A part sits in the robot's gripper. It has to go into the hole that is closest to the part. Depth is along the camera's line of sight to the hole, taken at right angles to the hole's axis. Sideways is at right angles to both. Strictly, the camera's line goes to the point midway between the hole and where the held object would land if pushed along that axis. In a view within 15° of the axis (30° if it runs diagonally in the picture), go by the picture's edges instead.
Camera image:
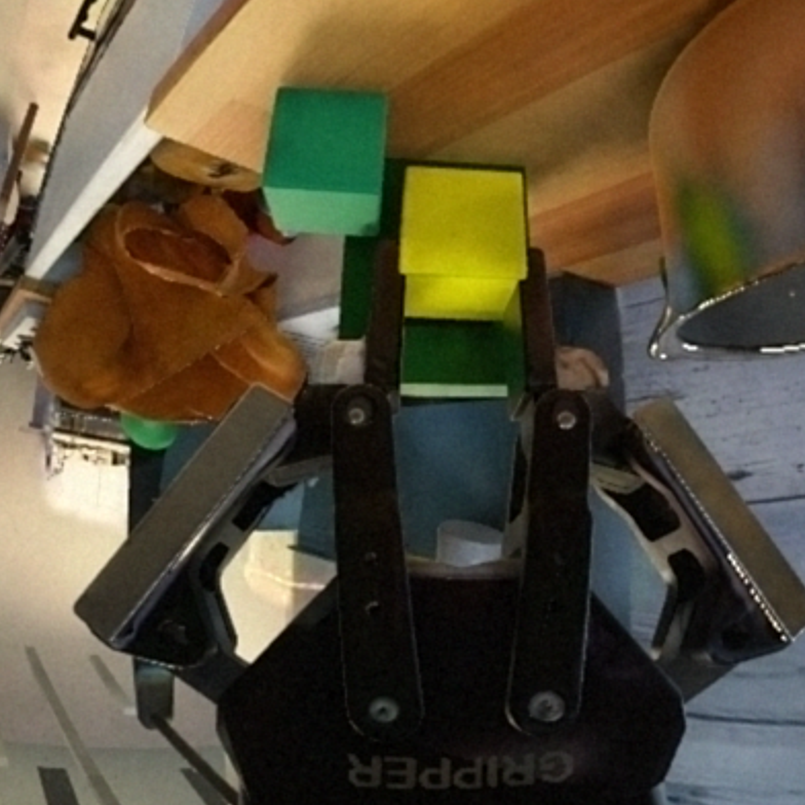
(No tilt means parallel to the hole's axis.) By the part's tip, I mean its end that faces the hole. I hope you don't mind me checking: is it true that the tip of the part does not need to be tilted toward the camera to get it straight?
Yes
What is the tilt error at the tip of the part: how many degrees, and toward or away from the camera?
4° toward the camera
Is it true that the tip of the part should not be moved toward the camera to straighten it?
Yes
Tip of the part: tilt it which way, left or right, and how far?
5° to the left
